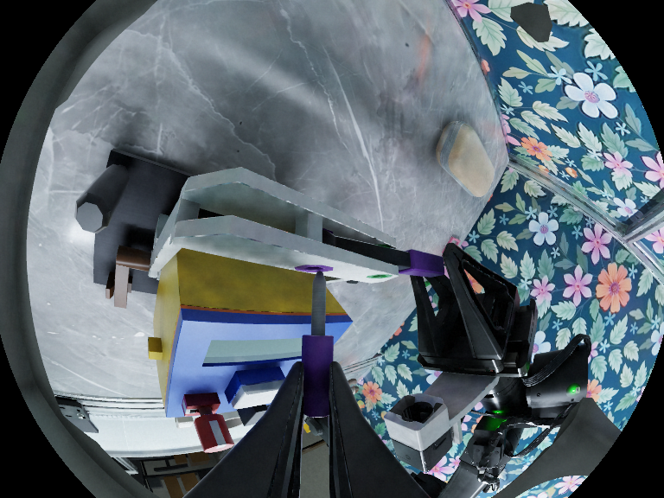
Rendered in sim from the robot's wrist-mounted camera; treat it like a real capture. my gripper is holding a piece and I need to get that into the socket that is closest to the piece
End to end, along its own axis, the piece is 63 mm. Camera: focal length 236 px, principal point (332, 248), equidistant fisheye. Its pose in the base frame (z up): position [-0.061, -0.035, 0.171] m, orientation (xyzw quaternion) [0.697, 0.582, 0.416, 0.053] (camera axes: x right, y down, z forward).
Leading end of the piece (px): (319, 271)
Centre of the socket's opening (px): (314, 268)
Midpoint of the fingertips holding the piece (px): (316, 374)
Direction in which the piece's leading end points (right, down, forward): [0.02, -0.94, 0.33]
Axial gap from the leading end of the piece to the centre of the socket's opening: 1.1 mm
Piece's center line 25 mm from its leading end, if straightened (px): (319, 328)
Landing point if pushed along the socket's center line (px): (319, 268)
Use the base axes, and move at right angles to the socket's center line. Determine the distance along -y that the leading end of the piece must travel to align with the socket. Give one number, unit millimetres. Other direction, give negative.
2.2
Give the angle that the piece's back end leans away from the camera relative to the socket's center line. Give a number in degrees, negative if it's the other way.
-3
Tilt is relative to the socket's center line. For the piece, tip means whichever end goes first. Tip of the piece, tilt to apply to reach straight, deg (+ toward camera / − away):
3°
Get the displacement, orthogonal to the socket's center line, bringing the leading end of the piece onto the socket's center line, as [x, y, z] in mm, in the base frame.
[0.0, -2.2, -1.3]
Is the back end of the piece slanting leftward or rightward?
It slants leftward.
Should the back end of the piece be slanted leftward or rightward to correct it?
It should be slanted rightward.
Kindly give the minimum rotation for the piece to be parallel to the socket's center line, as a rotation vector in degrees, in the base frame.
[-1, 2, 2]
